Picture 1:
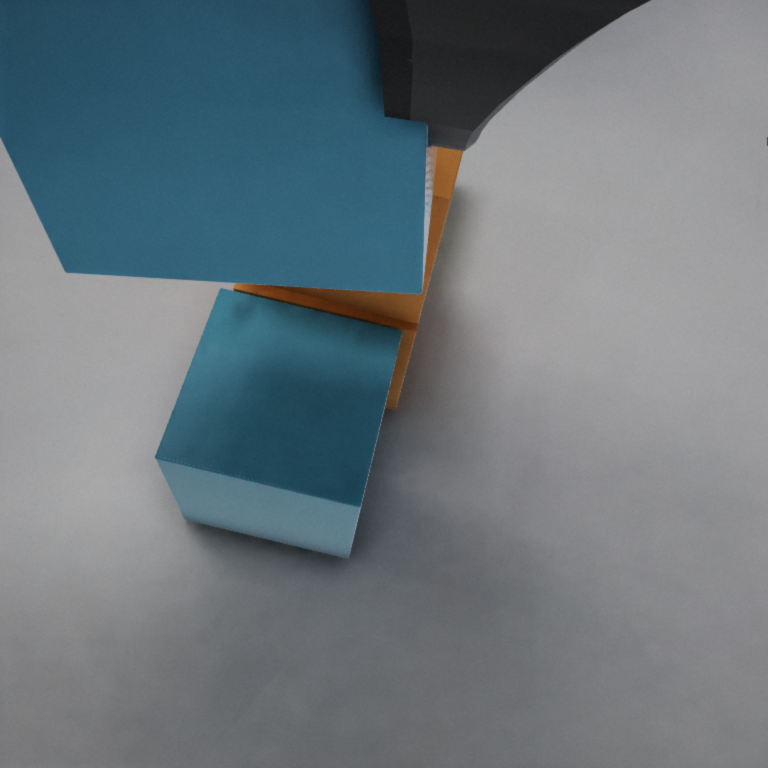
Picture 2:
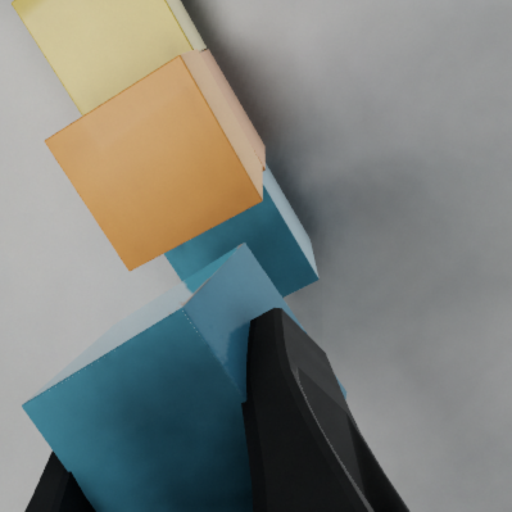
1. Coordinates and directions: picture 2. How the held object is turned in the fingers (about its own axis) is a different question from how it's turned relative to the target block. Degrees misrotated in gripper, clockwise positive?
-6°
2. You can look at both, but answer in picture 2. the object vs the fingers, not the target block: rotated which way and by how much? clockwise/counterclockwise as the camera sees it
counterclockwise, 6°
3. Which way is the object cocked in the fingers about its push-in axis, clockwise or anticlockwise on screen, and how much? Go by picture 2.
anticlockwise, 6°
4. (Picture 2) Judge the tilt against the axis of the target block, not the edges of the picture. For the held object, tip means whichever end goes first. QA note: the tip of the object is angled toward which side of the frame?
Right
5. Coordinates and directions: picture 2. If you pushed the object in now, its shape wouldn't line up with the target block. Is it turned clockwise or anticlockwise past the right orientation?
It's turned anticlockwise past it.
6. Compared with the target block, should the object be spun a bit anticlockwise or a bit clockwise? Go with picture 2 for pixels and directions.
clockwise
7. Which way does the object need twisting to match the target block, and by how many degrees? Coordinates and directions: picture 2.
Clockwise, 6°
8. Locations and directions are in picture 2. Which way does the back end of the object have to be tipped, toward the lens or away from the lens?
Away from the lens
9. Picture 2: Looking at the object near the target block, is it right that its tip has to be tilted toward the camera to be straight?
Yes
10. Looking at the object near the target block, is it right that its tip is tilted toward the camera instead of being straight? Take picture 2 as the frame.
No
